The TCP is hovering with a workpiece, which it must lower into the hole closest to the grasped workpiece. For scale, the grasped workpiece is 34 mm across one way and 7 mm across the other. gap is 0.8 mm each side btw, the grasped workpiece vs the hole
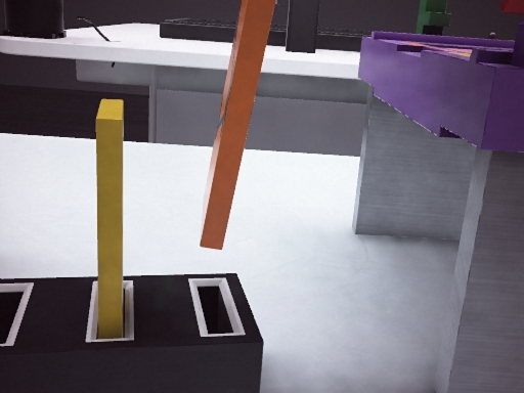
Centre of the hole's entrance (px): (214,304)
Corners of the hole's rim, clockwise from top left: (193,280), (222,280), (238,332), (205,333)
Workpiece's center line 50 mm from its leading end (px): (241,76)
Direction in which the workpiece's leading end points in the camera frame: [-0.21, 0.88, 0.43]
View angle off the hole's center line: 62.5°
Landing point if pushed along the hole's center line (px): (208,300)
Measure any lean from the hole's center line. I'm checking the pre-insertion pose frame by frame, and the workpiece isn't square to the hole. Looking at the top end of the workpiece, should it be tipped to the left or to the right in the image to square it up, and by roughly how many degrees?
To the left, about 7.7°
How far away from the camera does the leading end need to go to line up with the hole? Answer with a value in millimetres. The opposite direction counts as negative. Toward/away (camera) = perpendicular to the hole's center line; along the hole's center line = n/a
-2
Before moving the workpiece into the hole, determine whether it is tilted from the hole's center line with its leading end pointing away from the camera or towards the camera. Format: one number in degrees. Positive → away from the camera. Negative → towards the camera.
+9.3
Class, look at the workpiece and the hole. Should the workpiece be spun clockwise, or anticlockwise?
anticlockwise
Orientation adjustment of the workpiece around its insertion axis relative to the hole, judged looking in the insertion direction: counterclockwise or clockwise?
counterclockwise
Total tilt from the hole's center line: 12.0°
